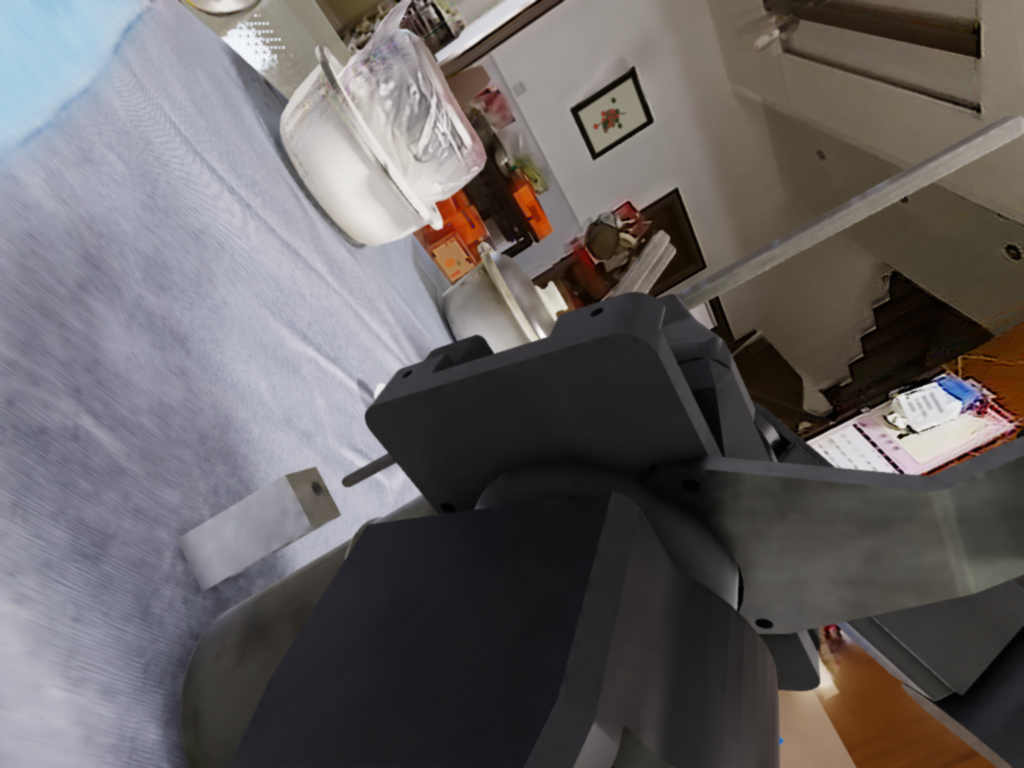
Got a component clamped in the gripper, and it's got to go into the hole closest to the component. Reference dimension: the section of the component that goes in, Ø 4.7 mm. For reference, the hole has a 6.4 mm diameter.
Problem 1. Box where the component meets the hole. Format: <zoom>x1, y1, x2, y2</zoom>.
<zoom>270, 420, 390, 540</zoom>
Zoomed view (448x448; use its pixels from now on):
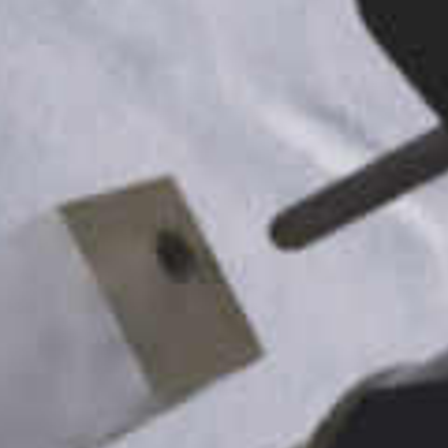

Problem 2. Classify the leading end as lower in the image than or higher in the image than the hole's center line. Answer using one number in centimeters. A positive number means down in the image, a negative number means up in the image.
0.33

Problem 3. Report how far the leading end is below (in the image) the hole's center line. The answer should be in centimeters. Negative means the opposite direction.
0.33

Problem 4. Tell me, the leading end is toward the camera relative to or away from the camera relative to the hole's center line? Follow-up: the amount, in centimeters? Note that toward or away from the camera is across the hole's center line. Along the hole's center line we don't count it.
Away, 0.57 cm

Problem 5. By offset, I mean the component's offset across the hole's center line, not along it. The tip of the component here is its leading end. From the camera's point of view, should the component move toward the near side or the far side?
Toward the near side.

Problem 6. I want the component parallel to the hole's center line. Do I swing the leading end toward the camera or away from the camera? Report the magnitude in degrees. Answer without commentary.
Toward, 1.1 deg
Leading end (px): [277, 237]
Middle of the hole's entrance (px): [177, 257]
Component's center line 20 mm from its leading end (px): [441, 149]
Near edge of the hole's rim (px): [162, 266]
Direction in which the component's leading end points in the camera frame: [-0.87, 0.47, 0.18]
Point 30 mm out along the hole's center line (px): [425, 113]
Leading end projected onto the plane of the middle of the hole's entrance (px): [219, 271]
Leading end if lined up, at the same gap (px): [236, 223]
